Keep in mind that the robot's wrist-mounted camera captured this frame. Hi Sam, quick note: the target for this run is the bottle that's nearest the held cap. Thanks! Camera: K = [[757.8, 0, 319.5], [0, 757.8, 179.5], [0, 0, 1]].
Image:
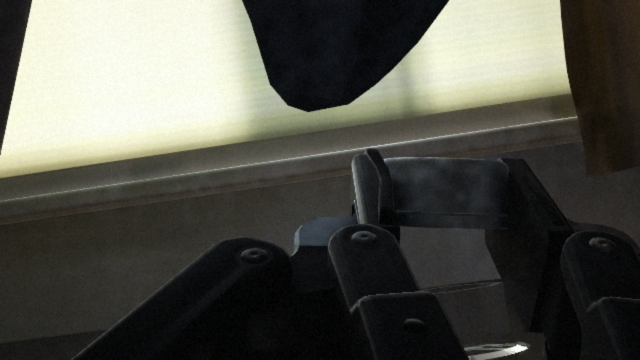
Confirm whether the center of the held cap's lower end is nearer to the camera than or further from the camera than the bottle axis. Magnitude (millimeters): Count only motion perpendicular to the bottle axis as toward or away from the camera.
Hard to tell from this view: somewhere between 0.0 mm and 16.0 mm further. I'd look again from closer, or from another side.

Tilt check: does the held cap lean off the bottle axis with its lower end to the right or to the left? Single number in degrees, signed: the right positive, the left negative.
-9.7

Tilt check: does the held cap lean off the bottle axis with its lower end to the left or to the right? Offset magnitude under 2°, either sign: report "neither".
Left

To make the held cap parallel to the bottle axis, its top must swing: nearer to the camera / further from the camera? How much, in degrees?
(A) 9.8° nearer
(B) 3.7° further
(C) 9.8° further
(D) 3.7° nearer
B

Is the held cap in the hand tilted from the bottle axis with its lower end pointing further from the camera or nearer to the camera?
Further
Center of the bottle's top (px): (447, 288)
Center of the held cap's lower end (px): (440, 225)
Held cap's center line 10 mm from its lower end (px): (441, 179)
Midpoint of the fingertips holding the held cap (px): (434, 195)
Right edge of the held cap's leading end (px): (508, 228)
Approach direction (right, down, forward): [0.12, 0.99, -0.11]
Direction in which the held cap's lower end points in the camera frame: [-0.03, 1.00, -0.02]
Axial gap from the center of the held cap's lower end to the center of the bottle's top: 13.5 mm
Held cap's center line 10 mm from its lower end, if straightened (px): (434, 180)
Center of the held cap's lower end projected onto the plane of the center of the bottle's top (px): (449, 288)
